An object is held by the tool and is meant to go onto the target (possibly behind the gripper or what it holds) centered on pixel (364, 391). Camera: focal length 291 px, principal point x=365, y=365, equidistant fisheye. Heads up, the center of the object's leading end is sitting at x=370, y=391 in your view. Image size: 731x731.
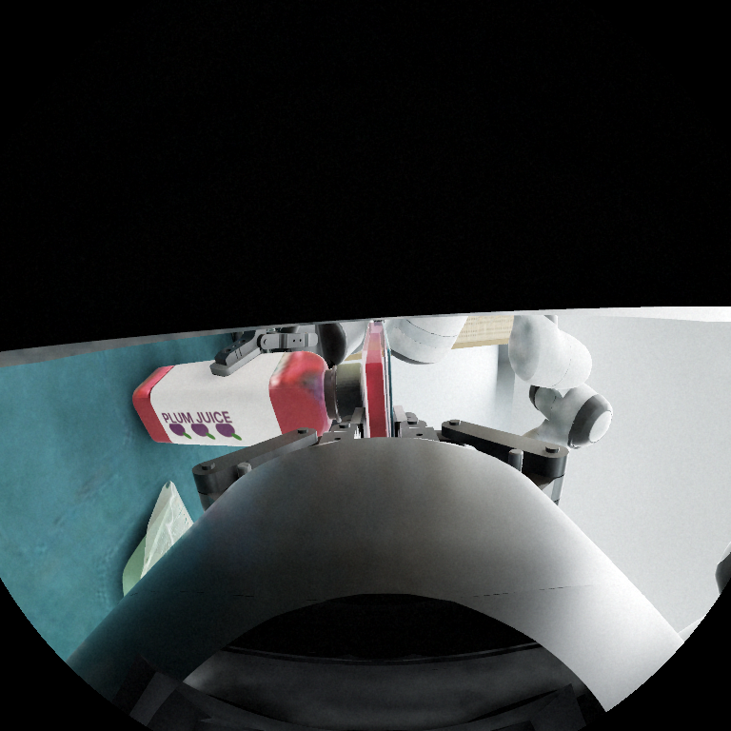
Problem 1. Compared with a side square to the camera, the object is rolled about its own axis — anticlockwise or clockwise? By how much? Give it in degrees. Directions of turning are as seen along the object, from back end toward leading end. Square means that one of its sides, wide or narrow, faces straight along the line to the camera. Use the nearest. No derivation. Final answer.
anticlockwise, 20°
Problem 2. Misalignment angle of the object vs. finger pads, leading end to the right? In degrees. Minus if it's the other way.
-90
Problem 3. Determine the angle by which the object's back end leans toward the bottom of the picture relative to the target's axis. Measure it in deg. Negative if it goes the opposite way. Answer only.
1
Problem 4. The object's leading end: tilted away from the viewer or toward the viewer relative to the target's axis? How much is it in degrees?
0°
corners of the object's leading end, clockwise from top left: x=368, y=322, x=374, y=411, x=372, y=497, x=361, y=351
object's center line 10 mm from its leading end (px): x=383, y=391
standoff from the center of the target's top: 3.9 mm
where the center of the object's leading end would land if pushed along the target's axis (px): x=364, y=392
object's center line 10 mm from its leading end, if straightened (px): x=383, y=390
